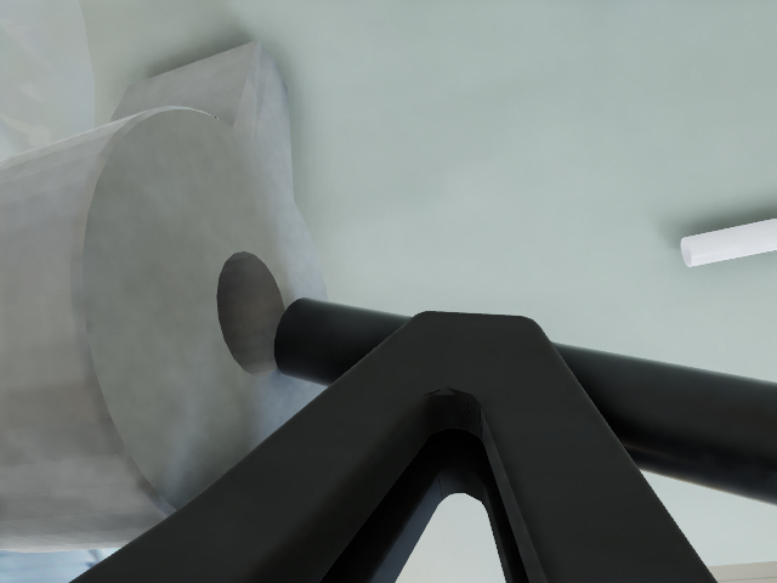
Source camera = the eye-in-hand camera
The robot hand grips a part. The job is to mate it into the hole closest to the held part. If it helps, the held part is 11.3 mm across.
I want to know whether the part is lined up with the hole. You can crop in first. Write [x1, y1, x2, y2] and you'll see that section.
[120, 130, 440, 450]
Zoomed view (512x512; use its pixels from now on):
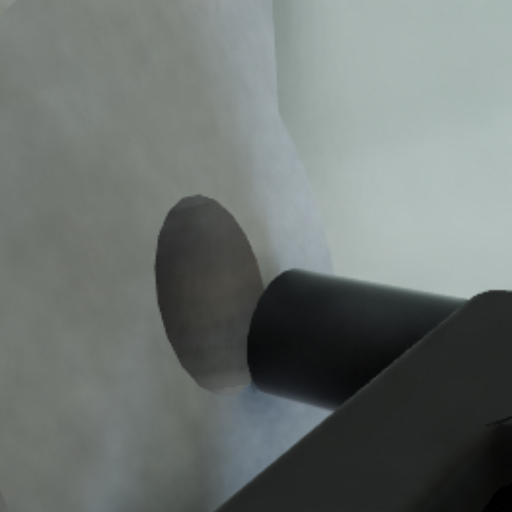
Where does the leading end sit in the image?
[287, 332]
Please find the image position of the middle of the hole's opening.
[217, 294]
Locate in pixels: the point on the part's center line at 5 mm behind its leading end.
[336, 343]
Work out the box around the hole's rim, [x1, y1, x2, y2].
[154, 195, 267, 396]
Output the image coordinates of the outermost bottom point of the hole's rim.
[235, 394]
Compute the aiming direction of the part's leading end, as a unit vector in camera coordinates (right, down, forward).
[-0.90, -0.15, 0.41]
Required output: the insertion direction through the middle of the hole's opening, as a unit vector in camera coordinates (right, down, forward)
[-0.95, 0.18, 0.25]
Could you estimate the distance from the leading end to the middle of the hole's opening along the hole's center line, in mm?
2.3
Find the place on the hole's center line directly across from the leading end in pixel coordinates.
[243, 289]
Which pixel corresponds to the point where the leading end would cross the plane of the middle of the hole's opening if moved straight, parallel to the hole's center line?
[264, 336]
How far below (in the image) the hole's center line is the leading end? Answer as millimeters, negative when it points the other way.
4.2
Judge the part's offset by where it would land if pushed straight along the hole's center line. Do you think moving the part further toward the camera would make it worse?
No
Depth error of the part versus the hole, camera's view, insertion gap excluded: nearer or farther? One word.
farther
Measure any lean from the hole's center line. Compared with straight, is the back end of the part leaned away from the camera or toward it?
Toward the camera
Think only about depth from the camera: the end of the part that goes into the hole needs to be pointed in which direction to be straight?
Toward the camera
